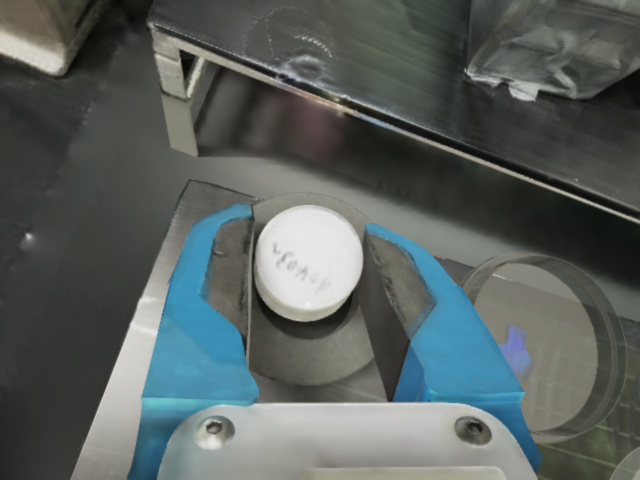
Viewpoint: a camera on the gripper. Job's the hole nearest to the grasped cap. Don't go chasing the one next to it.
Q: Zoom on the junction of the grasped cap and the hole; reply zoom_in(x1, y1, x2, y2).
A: zoom_in(190, 190, 420, 420)
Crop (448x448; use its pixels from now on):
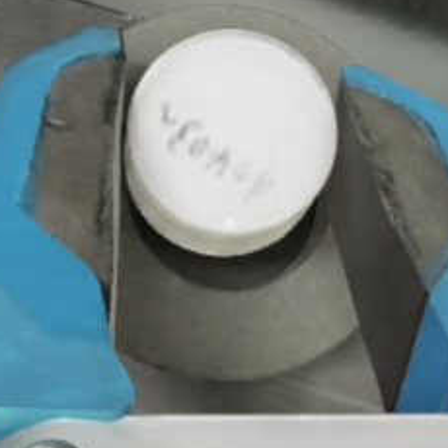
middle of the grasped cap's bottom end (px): [223, 156]
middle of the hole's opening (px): [233, 182]
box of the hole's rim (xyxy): [126, 79, 335, 291]
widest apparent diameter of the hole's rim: 214 px
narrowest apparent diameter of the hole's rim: 206 px
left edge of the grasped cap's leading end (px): [123, 154]
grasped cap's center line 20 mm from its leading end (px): [231, 133]
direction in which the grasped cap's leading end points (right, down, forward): [-0.10, 0.28, 0.96]
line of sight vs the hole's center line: 15°
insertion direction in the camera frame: [-0.22, 0.25, 0.94]

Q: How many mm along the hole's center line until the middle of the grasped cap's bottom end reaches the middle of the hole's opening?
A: Unclear from nearly end-on: about 0 to 21 mm. A side view would help.
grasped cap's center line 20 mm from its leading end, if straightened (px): [244, 135]
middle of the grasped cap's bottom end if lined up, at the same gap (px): [241, 175]
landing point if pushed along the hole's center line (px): [216, 164]

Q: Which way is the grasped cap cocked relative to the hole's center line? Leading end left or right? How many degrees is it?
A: right, 7°

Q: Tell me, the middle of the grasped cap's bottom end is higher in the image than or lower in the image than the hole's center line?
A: higher

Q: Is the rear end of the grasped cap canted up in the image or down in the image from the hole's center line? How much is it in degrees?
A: up, 1°
